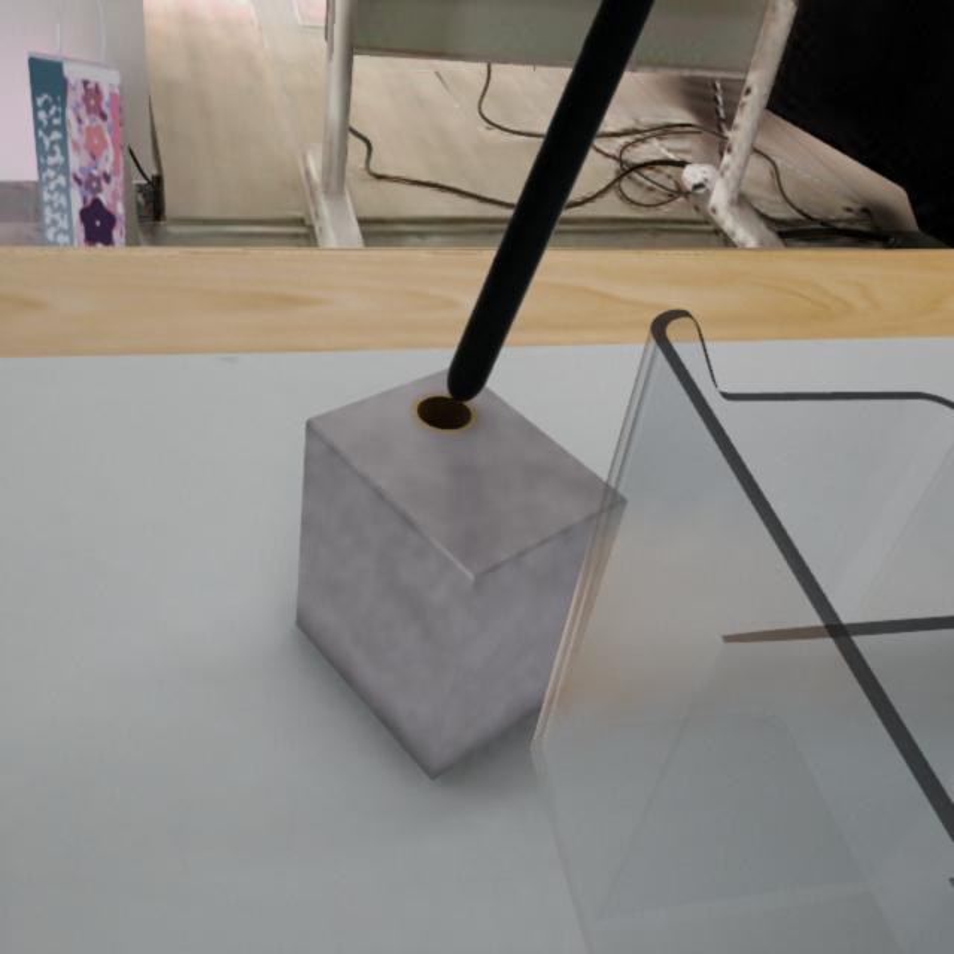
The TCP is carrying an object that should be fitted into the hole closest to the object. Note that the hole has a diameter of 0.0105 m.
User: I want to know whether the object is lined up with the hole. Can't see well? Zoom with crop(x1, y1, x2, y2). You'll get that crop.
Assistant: crop(350, 270, 540, 460)
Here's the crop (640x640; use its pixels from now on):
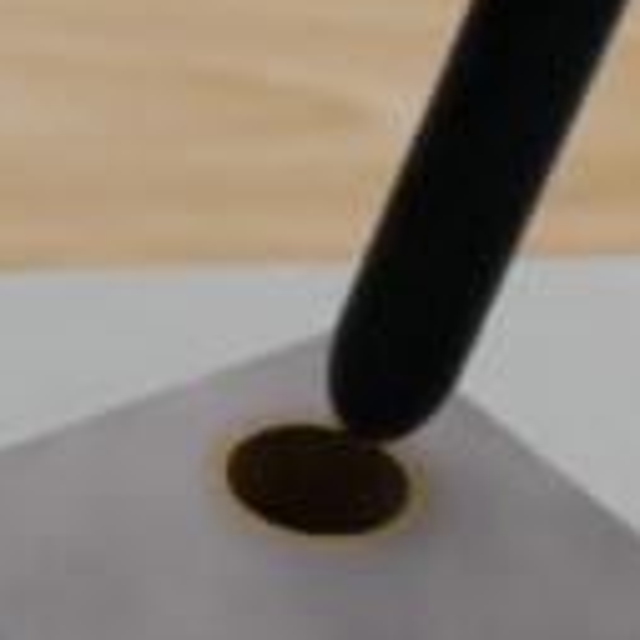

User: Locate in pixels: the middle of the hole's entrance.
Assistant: (318, 479)

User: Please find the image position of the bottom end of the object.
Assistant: (361, 434)

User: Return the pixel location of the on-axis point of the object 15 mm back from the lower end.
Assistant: (454, 219)

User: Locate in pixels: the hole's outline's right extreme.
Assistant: (410, 494)

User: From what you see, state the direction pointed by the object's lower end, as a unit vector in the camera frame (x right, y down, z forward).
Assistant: [-0.34, 0.73, 0.59]

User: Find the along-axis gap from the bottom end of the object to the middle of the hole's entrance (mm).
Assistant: 3

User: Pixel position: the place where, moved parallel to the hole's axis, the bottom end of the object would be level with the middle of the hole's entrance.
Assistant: (354, 479)

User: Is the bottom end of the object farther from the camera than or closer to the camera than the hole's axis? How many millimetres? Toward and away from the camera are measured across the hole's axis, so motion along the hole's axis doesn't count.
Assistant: 1 mm farther

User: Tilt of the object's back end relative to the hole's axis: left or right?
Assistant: right
